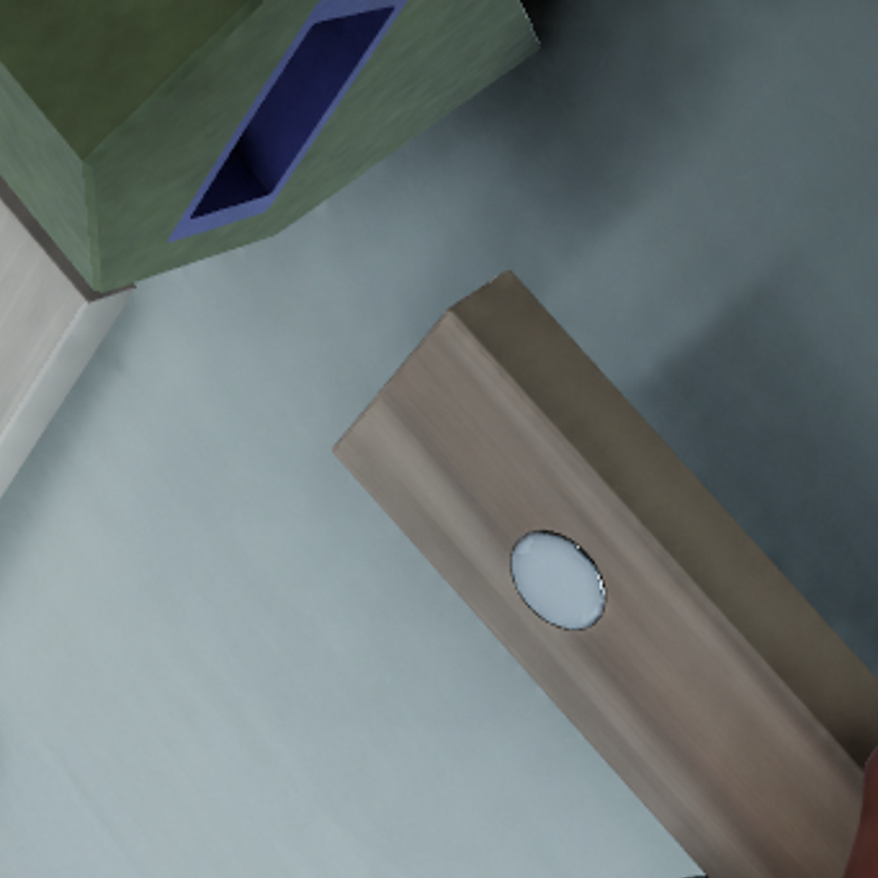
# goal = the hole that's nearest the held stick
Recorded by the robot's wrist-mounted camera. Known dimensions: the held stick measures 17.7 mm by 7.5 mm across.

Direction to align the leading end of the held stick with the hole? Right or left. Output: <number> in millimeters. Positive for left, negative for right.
-4.1

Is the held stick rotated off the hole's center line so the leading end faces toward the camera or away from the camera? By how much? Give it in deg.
6° toward

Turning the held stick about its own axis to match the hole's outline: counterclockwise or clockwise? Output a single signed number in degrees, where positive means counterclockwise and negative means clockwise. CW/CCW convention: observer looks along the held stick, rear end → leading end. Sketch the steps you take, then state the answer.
Across its leading end, its midline runs from [358, 427] to [479, 286]
Matched to the hole, that would run from [352, 431] to [485, 282]
So it's rolled about 5° counterclockwise
Answer: -5

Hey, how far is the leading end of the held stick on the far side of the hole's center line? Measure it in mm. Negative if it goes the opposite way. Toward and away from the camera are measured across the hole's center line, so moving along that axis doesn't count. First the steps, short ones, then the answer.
Leading end at [416, 360], hole at [289, 115]
Gap along the axis ≈ 16.8 mm
Pushed straight in, it lands at [265, 180]
Its miss has a component of 34.3 px away from the camera
Scale that way ≈ 5.4 px/mm
Offset = 34.3 / 5.4 = 6.4 mm
Answer: 6.4

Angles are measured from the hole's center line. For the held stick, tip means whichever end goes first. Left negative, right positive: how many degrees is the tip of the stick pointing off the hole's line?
-2°

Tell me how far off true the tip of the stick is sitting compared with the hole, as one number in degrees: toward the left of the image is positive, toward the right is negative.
2°

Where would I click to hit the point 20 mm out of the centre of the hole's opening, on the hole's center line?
[479, 339]

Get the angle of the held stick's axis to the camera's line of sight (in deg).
82

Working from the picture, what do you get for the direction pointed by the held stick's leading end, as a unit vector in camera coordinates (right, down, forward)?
[-0.67, -0.75, 0.05]

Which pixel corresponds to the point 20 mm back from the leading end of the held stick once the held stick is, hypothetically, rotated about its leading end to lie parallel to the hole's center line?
[603, 583]

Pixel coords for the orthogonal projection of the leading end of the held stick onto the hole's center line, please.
[448, 302]
